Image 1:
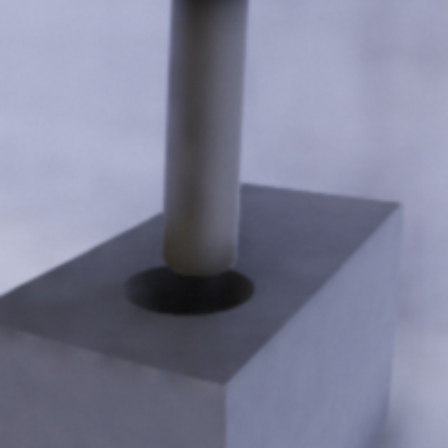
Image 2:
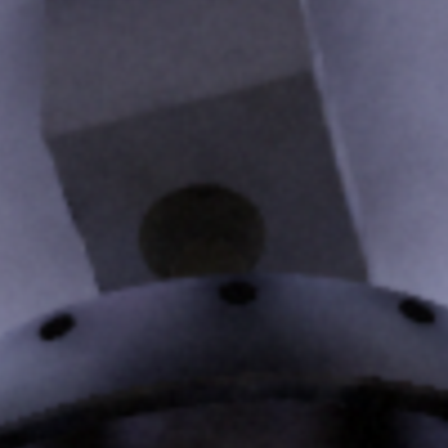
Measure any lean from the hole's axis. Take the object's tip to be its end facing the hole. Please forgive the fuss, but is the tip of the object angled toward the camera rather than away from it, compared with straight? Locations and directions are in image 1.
Yes
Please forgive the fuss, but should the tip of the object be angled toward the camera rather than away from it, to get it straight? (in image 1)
No
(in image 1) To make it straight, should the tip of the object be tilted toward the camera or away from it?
The tip should be tilted 3° away from the camera.
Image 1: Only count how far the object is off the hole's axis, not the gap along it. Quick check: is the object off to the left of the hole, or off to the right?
It's off to the right.
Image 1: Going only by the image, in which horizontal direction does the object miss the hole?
Rightward
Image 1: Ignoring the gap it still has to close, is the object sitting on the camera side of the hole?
No
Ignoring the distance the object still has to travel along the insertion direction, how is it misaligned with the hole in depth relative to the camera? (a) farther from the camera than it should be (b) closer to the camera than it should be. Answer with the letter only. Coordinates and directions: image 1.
a
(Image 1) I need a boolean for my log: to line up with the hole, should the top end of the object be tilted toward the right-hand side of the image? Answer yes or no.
no
